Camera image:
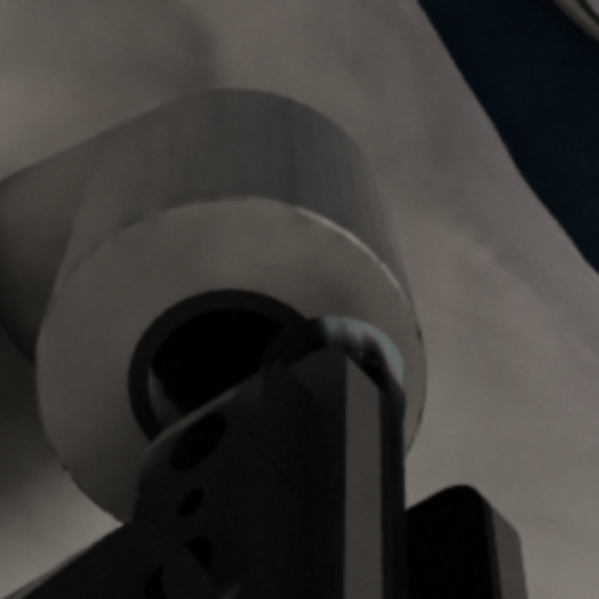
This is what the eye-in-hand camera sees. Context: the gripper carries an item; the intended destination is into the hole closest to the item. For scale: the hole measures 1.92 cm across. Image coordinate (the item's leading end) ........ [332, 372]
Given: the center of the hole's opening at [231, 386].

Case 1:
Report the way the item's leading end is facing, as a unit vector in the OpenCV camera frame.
[0.02, -0.65, 0.76]

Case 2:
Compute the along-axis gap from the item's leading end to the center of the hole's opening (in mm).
8 mm

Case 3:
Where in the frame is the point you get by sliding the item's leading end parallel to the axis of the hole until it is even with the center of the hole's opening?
[328, 343]

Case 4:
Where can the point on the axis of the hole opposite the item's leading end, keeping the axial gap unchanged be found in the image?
[230, 416]

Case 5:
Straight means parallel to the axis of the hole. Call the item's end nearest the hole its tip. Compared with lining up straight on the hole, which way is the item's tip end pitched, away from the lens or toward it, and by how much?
Toward the lens, 15°

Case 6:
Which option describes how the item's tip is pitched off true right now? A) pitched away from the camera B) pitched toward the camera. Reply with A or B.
B

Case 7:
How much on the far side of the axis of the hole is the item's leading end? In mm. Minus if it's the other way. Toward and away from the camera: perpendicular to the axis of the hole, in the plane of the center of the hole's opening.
-5

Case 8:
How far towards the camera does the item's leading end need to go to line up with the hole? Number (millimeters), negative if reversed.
-5
